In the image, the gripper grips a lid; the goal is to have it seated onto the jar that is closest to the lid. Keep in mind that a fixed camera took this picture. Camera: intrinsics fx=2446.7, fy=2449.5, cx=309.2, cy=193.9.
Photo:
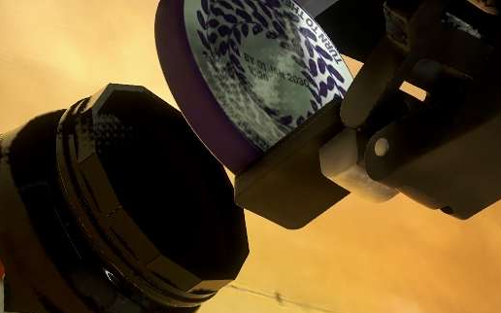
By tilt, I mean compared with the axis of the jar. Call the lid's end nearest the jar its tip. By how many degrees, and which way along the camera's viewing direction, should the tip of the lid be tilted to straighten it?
5° toward the camera
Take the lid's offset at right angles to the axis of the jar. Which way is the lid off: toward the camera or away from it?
Toward the camera, 7.4 mm.
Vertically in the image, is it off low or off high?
High
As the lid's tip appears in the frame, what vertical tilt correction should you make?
Tip tilted up
